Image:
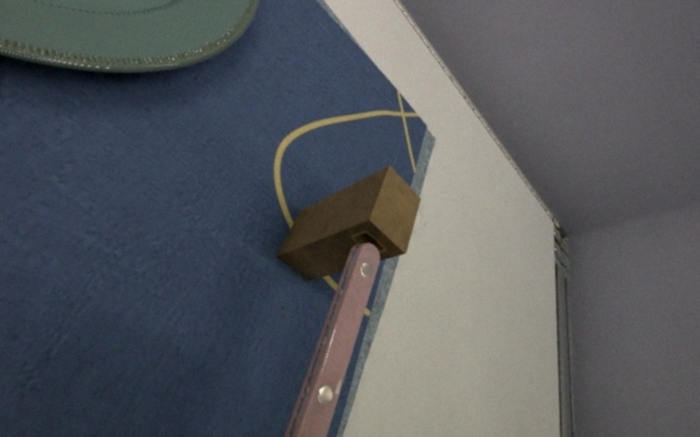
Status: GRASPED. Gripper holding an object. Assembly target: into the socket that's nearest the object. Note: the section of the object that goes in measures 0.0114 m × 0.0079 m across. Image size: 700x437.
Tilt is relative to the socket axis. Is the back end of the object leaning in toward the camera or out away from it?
away

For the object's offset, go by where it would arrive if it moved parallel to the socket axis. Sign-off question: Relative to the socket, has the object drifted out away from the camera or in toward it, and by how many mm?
In toward the camera, 4.8 mm

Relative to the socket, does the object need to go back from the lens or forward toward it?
Back from the lens, 4.8 mm.

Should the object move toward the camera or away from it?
away
